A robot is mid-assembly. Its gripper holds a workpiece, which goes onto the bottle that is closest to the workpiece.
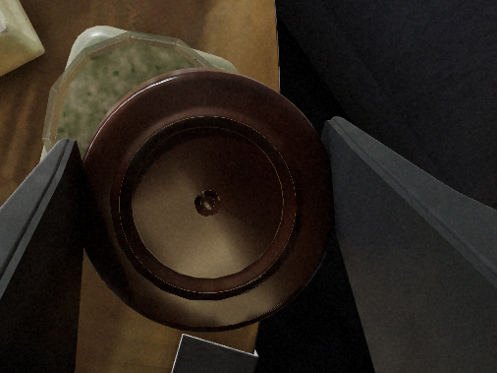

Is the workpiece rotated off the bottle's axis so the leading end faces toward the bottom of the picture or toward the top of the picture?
Up
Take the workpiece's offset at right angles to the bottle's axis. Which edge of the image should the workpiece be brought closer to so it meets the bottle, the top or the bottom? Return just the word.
top
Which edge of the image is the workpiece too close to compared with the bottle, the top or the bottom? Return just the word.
bottom
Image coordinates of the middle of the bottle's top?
[139, 127]
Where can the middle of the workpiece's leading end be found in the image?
[202, 188]
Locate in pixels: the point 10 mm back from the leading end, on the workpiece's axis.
[206, 201]
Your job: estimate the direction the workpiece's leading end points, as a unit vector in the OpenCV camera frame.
[-0.05, -0.02, 1.00]
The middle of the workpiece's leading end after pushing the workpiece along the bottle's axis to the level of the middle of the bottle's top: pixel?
[199, 183]
